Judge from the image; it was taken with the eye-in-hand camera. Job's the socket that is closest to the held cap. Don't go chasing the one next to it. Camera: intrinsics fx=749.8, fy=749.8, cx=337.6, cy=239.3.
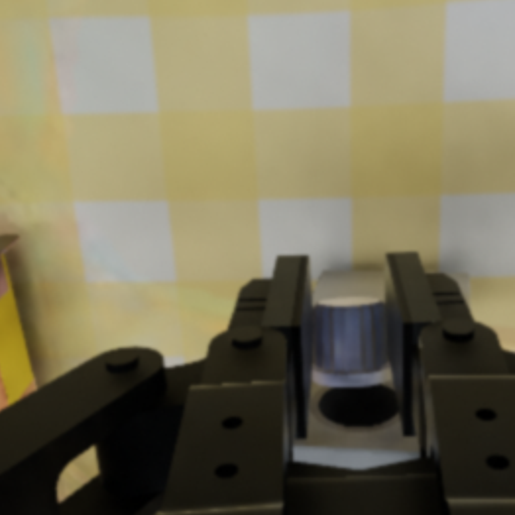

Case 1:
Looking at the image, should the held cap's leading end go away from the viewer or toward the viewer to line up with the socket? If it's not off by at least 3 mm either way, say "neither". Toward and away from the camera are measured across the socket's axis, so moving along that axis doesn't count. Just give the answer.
neither

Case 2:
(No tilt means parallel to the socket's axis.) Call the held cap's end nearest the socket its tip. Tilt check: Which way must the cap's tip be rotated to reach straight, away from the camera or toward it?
The tip must be rotated 17° away from the camera.

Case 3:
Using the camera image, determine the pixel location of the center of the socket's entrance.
[359, 403]

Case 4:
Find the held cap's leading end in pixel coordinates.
[352, 377]

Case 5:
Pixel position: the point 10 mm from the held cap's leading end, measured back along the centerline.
[350, 331]

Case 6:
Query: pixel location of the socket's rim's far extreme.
[358, 381]

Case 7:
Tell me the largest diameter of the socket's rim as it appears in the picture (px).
83

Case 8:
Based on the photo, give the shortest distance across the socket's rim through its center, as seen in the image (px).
45

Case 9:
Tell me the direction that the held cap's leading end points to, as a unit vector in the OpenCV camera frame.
[0.04, 1.00, 0.05]

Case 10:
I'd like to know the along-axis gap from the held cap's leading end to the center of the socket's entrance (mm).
6.5

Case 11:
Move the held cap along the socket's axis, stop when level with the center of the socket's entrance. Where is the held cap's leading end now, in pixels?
[353, 403]

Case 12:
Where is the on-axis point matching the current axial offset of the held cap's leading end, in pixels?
[359, 376]
